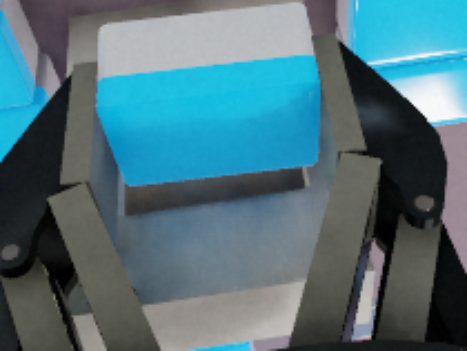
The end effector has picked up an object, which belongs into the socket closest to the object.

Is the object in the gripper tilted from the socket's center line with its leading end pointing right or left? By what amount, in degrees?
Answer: left, 1°

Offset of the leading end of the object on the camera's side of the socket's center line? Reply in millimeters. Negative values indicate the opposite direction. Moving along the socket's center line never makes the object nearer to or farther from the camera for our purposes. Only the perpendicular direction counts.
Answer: -1.1

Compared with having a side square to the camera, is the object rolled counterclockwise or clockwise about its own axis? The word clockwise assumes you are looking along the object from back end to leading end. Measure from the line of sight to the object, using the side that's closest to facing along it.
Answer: clockwise

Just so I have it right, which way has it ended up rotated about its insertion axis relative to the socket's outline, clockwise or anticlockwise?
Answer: Clockwise

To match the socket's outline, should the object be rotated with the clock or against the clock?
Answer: against

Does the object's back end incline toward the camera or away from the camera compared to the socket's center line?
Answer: toward

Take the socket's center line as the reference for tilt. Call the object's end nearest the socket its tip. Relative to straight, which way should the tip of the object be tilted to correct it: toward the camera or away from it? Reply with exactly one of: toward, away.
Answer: toward
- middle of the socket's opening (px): x=208, y=160
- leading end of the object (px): x=218, y=136
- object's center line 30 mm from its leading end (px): x=207, y=67
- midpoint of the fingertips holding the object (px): x=210, y=79
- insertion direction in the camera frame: [0.09, 0.65, 0.75]
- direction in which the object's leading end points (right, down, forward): [0.07, 0.60, 0.80]
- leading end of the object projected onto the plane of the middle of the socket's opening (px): x=221, y=154
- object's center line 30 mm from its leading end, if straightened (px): x=204, y=61
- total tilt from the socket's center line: 5°
